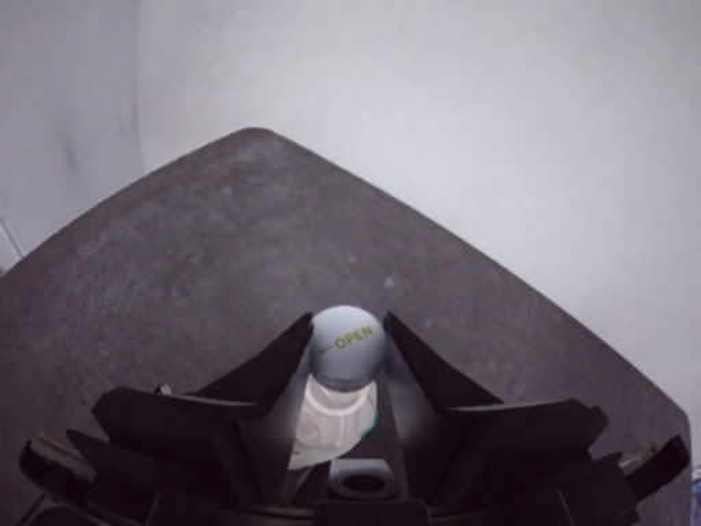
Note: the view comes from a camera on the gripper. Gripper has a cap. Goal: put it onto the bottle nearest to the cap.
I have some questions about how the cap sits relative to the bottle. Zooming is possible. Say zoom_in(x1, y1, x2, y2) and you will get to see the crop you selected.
zoom_in(250, 290, 390, 430)
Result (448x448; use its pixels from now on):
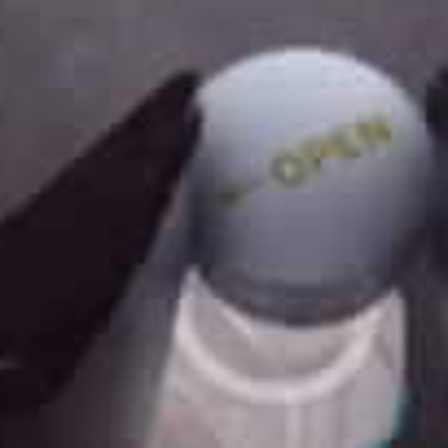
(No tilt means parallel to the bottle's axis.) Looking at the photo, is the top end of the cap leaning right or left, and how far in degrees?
Left, 13°
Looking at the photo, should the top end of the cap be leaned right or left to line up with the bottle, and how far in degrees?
Right, 13°
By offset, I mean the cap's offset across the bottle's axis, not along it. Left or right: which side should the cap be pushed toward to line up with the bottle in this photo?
right
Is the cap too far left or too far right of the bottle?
left
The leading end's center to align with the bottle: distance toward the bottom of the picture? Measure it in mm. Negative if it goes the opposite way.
2.5
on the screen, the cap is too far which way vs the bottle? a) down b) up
b
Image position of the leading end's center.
(299, 213)
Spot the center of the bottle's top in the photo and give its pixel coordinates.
(300, 265)
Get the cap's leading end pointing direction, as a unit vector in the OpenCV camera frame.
[-0.05, 0.64, 0.77]
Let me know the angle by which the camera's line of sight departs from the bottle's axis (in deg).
25°
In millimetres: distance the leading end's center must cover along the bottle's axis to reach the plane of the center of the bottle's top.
11.3 mm
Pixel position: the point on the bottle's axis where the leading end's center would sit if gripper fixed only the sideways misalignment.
(324, 234)
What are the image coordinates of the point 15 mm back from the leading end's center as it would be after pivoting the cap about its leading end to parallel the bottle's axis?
(335, 161)
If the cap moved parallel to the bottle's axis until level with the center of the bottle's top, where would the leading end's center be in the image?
(277, 245)
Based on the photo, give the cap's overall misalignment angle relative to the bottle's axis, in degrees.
13°
